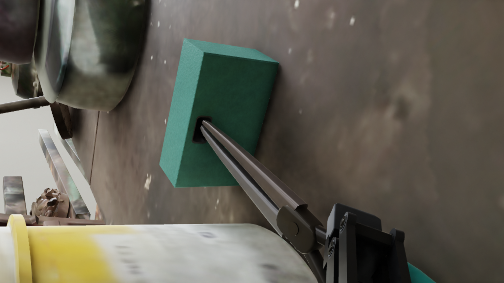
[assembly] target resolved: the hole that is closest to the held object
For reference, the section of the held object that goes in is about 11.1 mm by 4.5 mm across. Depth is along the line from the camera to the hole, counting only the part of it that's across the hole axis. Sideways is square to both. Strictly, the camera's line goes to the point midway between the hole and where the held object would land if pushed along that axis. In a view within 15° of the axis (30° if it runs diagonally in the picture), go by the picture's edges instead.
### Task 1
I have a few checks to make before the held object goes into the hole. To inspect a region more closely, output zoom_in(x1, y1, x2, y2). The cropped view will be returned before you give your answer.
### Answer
zoom_in(180, 80, 280, 180)
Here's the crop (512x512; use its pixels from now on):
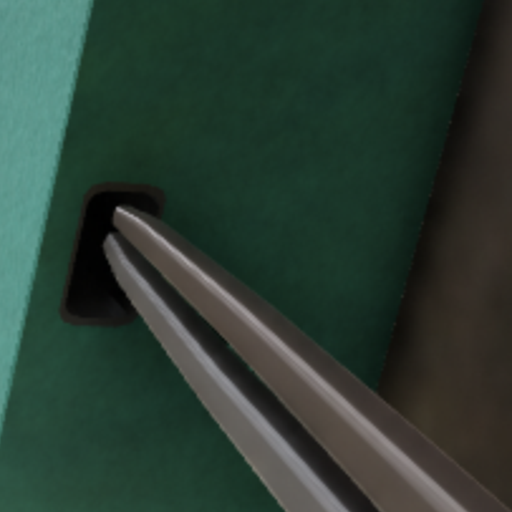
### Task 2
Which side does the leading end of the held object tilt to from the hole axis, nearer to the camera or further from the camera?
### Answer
Nearer
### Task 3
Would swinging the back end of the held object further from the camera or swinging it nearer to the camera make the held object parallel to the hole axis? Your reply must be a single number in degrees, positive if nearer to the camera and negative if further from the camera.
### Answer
+12
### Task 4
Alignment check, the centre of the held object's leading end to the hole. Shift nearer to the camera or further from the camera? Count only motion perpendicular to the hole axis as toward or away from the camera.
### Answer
Further
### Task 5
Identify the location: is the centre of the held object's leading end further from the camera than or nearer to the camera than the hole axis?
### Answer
Nearer
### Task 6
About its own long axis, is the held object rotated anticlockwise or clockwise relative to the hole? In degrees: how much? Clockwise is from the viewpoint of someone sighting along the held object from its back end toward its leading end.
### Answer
Clockwise, 2°
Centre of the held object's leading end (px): (116, 227)
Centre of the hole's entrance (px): (112, 255)
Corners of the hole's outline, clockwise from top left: (90, 189), (162, 193), (133, 319), (62, 317)
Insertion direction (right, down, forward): [-0.47, -0.43, 0.77]
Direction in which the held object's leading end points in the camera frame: [-0.56, -0.54, 0.62]
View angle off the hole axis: 34°
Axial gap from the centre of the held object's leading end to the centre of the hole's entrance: 4.7 mm
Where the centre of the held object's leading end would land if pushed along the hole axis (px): (100, 210)
